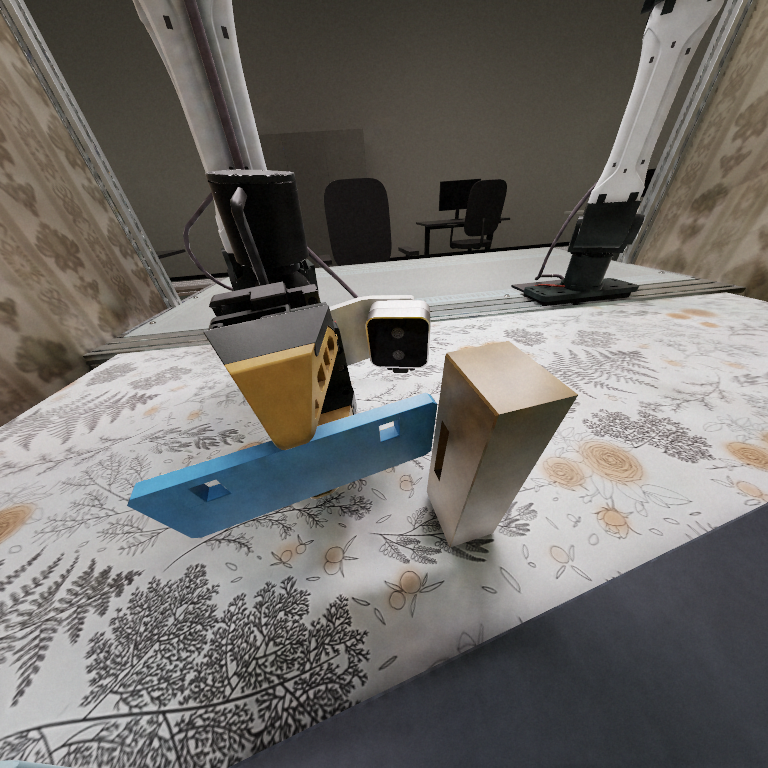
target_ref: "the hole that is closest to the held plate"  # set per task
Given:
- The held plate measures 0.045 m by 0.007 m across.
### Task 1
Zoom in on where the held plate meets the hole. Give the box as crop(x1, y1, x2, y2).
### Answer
crop(60, 270, 480, 690)
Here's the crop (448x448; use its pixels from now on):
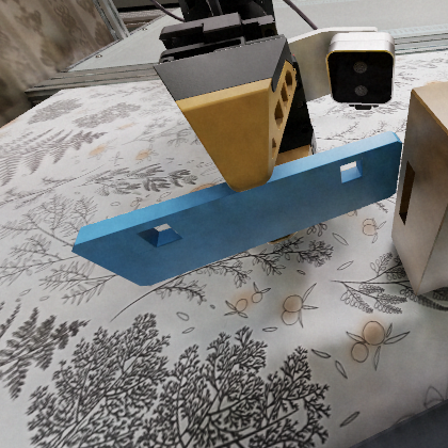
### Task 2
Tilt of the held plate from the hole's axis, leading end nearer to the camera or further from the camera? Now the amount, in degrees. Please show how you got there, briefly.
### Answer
If it were straight, the held plate would be seen about 72° from end-on
It's seen about 71° from end-on
Its rear end leans 72 - 71 = 1° nearer to the camera, so its leading end points further from the camera
Answer: further, 1 degree
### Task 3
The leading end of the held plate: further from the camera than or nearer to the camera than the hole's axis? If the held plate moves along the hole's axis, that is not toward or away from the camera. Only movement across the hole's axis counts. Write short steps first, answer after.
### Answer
Leading end at (396, 165), hole at (406, 195)
Gap along the axis ≈ 3.6 mm
Pushed straight in, it lands at (402, 163)
Its miss has a component of 6.2 px nearer to the camera
Scale that way ≈ 0.66 px/mm
Offset = 6.2 / 0.66 = 9.4 mm
Answer: nearer
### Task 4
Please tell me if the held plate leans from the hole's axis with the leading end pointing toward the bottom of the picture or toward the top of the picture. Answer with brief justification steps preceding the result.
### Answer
Leading end at (396, 165)
50 mm back along its center line: (295, 199)
If it were straight, that would be at (293, 189)
The difference has a component of 9.9 px toward the bottom of the picture
At about 2.26 px/mm, that's 9.9 / 2.26 = 4.4 mm
Its rear end leans asin(4.4 / 50) = 5° that way, so its leading end points toward the top of the picture
Answer: up
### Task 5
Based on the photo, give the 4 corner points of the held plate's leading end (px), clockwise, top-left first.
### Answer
(395, 130), (403, 141), (396, 193), (390, 183)
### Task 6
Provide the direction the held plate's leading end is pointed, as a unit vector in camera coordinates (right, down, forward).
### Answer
[0.94, -0.28, 0.21]
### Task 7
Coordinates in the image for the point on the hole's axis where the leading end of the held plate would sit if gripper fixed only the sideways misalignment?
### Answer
(399, 197)
